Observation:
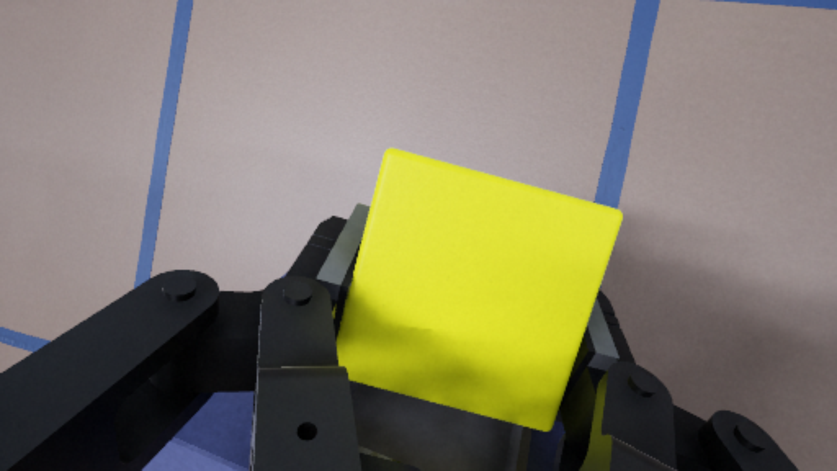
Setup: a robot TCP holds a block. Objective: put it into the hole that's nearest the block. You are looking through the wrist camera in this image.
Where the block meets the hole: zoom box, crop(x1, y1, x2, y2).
crop(190, 21, 640, 471)
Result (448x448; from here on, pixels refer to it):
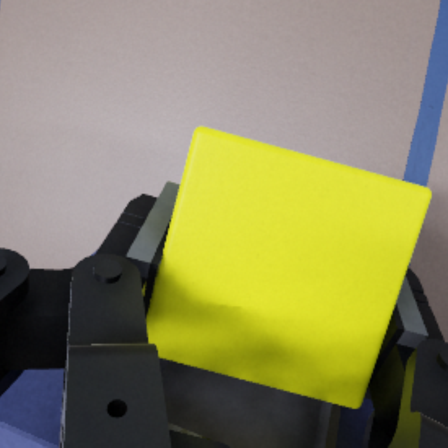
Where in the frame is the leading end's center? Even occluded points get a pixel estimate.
[246, 335]
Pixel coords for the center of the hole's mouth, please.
[240, 355]
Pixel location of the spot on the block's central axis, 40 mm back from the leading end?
[288, 190]
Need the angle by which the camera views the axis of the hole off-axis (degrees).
44°
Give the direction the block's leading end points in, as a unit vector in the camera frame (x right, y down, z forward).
[-0.26, 0.96, 0.14]
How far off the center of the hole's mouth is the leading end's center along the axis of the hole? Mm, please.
13.2 mm
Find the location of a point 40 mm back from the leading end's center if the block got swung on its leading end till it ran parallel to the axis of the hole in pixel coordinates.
[271, 203]
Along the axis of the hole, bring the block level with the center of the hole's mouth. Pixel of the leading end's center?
[240, 370]
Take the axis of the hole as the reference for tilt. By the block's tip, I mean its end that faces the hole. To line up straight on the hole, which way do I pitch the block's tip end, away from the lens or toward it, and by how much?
Away from the lens, 22°
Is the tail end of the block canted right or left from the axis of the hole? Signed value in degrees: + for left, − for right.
-5
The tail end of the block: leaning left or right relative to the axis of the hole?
Right
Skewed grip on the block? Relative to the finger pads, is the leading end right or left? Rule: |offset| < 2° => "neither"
neither
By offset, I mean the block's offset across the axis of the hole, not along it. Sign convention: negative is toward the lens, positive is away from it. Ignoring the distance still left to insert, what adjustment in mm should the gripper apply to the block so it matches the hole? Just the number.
5.4
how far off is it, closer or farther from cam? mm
closer, 5.4 mm
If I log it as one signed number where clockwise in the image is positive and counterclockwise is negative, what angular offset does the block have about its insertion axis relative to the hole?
-14°
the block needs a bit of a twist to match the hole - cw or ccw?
cw
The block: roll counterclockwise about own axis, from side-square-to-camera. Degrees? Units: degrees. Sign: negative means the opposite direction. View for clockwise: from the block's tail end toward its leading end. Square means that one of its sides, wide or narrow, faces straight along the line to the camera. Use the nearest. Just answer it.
8
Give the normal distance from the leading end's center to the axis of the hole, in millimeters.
5.5 mm
